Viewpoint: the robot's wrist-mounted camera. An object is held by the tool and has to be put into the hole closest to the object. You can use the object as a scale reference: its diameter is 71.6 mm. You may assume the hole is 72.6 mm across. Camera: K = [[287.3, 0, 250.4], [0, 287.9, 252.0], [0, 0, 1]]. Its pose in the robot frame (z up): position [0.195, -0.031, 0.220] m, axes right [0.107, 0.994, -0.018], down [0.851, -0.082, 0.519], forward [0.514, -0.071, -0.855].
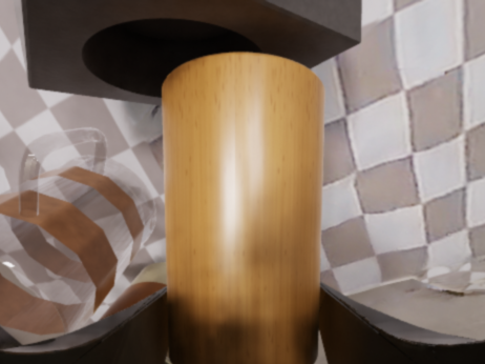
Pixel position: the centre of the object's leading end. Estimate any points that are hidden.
(244, 96)
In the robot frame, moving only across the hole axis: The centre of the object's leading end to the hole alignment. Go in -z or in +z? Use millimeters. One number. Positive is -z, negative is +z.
-8.2
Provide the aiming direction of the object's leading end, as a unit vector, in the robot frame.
[-0.90, 0.09, -0.43]
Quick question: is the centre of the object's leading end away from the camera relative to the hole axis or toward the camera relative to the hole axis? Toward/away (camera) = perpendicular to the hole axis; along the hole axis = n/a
away
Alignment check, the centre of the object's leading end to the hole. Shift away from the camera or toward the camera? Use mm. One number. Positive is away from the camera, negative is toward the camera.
-5.1
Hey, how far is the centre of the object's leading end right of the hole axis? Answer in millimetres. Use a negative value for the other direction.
26.9
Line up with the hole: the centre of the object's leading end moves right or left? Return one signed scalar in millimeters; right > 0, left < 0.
-26.9
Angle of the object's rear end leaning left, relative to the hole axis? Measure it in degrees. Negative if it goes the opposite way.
4
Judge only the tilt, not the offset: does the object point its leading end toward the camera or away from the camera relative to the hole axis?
away
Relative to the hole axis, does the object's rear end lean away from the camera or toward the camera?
toward
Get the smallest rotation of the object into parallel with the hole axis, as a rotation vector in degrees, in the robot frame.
[-1, 6, 3]
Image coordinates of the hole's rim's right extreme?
(265, 69)
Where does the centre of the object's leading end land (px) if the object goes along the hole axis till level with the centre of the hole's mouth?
(242, 74)
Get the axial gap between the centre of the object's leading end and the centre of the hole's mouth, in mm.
9.1 mm
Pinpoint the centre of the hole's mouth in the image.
(180, 70)
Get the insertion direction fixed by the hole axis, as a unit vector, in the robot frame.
[-0.94, 0.04, -0.34]
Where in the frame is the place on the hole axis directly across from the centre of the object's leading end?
(182, 93)
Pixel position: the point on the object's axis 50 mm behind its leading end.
(243, 207)
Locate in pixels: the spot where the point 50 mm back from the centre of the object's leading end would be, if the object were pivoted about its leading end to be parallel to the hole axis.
(249, 207)
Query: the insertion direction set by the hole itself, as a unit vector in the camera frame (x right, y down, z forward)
[-0.05, -0.98, -0.20]
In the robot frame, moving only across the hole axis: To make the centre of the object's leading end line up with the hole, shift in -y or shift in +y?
-y
